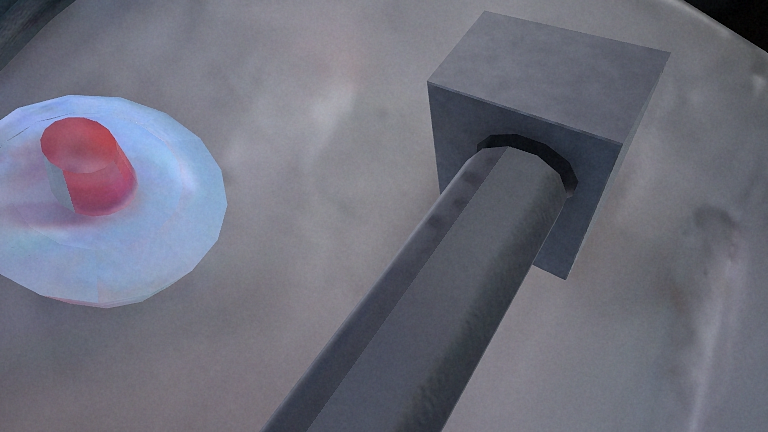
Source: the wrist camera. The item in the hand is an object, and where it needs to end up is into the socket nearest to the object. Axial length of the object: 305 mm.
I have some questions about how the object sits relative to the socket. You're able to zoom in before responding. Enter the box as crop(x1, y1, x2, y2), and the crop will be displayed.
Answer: crop(300, 22, 710, 432)
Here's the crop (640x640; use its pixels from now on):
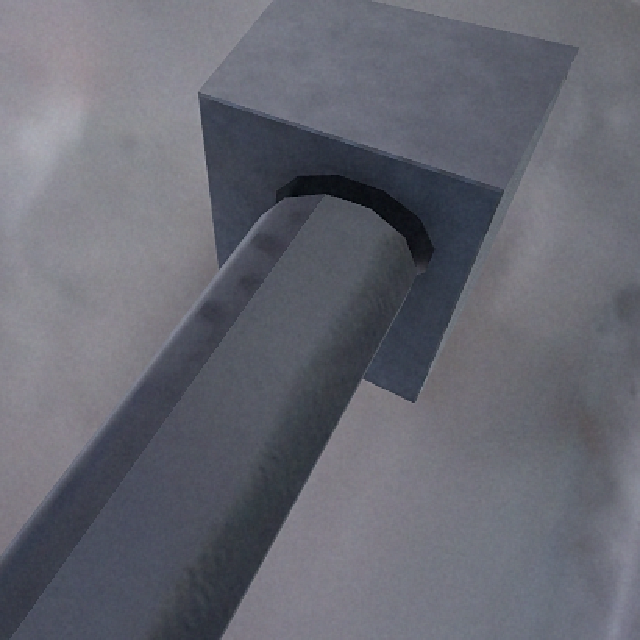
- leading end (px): [331, 255]
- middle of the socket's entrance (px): [348, 230]
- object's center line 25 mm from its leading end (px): [286, 327]
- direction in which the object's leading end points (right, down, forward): [0.54, -0.65, 0.53]
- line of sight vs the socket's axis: 54°
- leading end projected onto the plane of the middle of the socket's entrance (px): [353, 221]
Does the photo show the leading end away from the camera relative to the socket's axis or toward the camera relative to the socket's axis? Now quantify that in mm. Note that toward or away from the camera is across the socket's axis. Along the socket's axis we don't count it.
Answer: toward, 4 mm
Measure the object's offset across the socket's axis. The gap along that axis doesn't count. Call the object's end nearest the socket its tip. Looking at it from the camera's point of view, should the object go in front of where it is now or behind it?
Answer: behind
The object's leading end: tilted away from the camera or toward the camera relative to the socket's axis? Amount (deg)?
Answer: away, 11°
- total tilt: 11°
